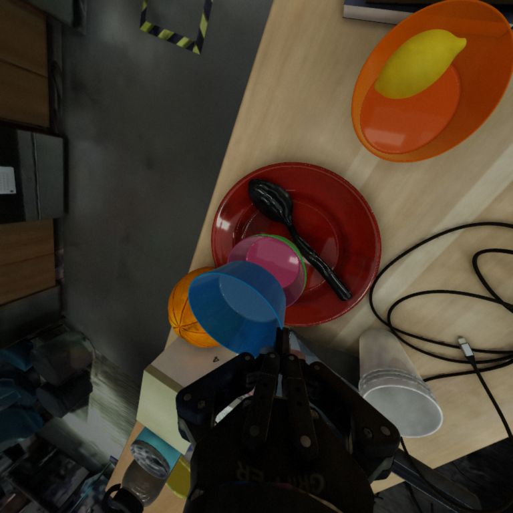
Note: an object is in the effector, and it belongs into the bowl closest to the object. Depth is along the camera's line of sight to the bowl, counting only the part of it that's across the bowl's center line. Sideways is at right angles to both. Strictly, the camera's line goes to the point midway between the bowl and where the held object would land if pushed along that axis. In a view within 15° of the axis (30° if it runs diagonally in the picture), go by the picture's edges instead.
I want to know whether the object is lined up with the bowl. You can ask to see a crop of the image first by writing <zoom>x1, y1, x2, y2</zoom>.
<zoom>190, 190, 330, 330</zoom>
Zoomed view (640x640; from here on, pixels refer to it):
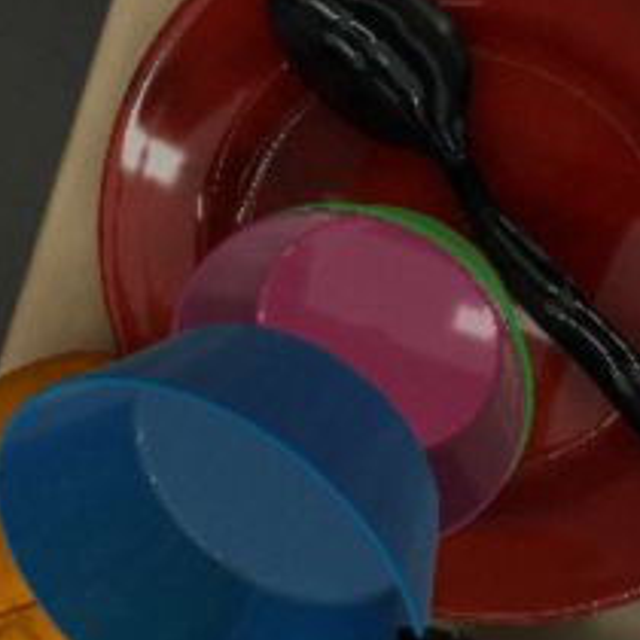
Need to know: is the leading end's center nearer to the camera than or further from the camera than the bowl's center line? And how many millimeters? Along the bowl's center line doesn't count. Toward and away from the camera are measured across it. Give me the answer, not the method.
further, 7 mm
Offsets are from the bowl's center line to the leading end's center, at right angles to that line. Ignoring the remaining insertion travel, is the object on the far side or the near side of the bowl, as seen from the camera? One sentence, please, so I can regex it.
It is on the far side.
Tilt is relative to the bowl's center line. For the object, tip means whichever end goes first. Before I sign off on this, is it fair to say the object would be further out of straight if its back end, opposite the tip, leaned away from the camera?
Yes
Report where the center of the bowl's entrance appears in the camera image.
(334, 390)
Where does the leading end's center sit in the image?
(278, 469)
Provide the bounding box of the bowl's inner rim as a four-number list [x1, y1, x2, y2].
[173, 215, 517, 546]
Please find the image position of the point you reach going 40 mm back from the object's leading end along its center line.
(206, 565)
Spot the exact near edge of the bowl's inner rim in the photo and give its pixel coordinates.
(438, 253)
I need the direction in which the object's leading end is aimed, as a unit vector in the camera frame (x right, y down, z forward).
[0.43, -0.46, 0.78]
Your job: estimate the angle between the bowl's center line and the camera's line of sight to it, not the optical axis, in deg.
31°
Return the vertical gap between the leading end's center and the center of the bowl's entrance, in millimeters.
42 mm
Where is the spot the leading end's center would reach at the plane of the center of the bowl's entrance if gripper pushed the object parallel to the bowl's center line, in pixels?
(325, 406)
